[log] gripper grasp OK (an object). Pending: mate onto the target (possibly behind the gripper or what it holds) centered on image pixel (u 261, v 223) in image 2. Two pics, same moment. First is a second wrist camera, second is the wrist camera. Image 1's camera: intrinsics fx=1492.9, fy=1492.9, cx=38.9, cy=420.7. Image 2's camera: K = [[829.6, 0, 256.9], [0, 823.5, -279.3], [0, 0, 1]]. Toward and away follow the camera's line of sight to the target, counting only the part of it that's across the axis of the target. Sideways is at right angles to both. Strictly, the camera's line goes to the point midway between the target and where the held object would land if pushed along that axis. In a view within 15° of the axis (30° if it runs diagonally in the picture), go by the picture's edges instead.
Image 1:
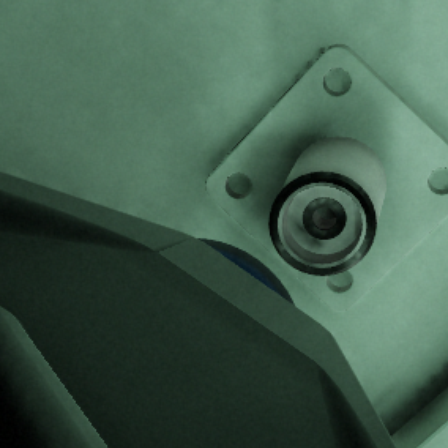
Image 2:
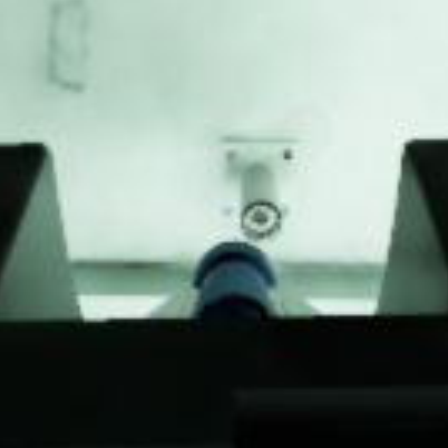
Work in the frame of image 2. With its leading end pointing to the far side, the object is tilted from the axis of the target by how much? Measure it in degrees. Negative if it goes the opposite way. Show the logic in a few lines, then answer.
Leading end at (234, 281)
10 mm back along its center line: (234, 318)
If it were straight, that would be at (235, 323)
The difference has a component of 5.0 px to the near side
At about 6.16 px/mm, that's 5.0 / 6.16 = 0.8 mm
Its tail end leans asin(0.8 / 10) = 5° that way, so its leading end points to the far side
Answer: +5
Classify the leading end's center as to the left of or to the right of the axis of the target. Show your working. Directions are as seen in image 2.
Leading end at (234, 281), target at (261, 223)
Gap along the axis ≈ 21.4 mm
Pushed straight on, it lands at (232, 209)
Its miss has a component of 28.7 px left
Scale that way ≈ 5.03 px/mm
Offset = 28.7 / 5.03 = 5.7 mm
Answer: left
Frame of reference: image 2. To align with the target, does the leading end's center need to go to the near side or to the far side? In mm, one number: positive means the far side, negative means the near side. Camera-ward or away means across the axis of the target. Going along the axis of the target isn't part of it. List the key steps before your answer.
Image 2: leading end at (234, 281), target at (261, 223)
Image 1: leading end at (199, 340), target at (321, 225)
Let g be the gap along the axis, d the offset away from image 2's camera, and s the offset to the right in image 2
s ≈ -5.7 mm
In image 2 it looks 8.2 mm out along the axis: 0.52 g + 0.85 d + 0.02 s = 8.2
In image 1 it looks -4.9 mm across the axis (right is positive): 0.96 d + 0.29 s = -4.9
Solving: g = 21.5 mm, d = -3.4 mm
Answer: +3.4
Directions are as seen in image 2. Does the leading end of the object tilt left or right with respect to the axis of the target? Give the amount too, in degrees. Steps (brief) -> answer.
Leading end at (234, 281)
10 mm back along its center line: (234, 318)
If it were straight, that would be at (235, 323)
The difference has a component of 1.3 px left
At about 6.23 px/mm, that's 1.3 / 6.23 = 0.2 mm
Its tail end leans asin(0.2 / 10) = 1° that way, so its leading end points right
Answer: right, 1°
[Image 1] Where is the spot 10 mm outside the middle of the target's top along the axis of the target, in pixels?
(308, 260)
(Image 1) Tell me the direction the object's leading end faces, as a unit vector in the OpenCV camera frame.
[0.34, -0.33, 0.88]
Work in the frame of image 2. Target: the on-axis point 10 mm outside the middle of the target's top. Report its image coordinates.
(264, 255)
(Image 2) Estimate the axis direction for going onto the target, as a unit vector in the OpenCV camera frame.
[-0.05, 0.00, 1.00]
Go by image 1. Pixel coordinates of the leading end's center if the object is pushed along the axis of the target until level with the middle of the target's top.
(244, 255)
